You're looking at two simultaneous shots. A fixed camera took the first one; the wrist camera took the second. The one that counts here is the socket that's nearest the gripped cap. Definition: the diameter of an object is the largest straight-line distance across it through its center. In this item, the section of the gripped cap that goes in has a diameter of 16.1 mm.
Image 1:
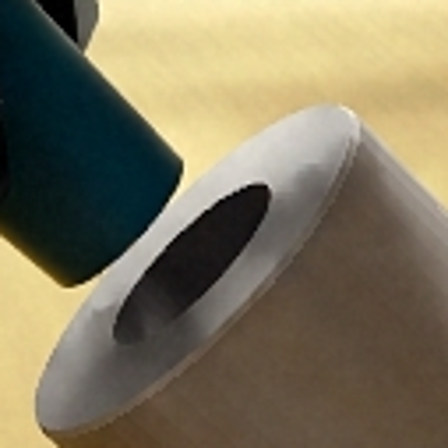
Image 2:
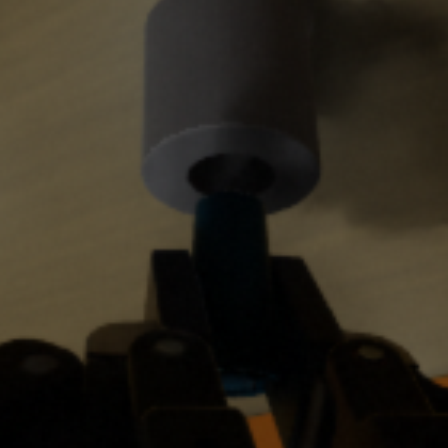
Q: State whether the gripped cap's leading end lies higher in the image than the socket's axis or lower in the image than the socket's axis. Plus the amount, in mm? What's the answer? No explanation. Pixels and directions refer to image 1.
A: 1.5 mm lower
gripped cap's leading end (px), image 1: (124, 225)
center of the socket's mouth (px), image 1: (191, 262)
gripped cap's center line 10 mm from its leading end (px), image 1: (33, 139)
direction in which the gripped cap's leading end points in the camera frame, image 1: [0.67, 0.68, 0.30]
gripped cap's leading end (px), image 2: (230, 207)
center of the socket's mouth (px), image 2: (231, 177)
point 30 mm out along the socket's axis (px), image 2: (233, 320)
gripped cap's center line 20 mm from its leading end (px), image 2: (230, 304)
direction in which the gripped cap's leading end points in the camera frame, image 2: [0.07, -0.94, 0.34]
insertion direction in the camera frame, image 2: [0.06, -0.93, 0.36]
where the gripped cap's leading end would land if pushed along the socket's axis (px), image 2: (229, 182)
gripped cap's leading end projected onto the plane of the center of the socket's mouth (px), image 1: (174, 273)

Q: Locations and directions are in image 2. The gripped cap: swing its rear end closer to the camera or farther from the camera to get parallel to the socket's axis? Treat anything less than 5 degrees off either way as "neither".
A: neither

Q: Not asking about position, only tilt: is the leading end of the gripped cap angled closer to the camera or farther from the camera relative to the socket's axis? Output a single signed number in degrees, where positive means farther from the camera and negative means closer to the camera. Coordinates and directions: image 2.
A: -1
